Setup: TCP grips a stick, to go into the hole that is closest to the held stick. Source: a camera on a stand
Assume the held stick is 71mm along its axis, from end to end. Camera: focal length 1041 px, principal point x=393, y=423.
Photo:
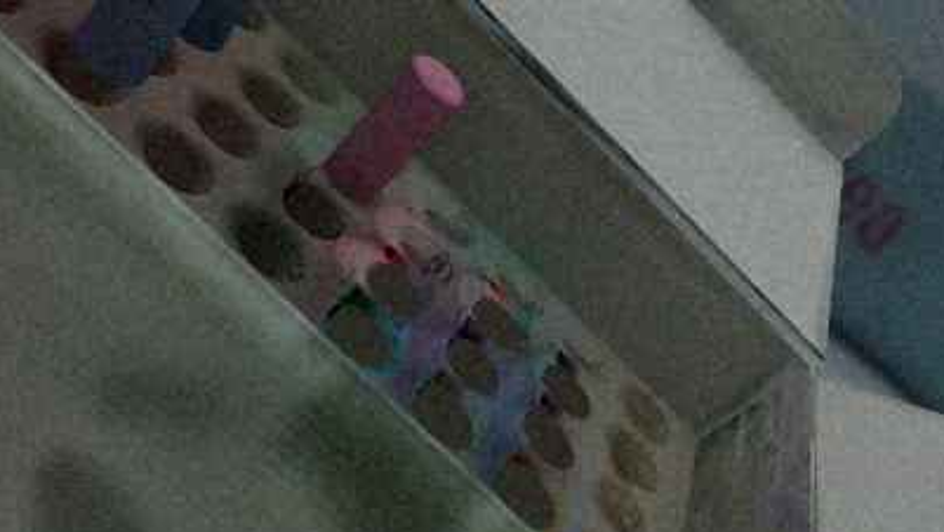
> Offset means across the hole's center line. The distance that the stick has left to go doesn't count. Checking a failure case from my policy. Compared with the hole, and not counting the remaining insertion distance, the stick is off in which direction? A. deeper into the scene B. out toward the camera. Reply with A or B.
A

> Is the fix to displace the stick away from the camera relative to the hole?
No

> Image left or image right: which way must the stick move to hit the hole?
Image left

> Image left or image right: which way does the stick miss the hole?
Image right
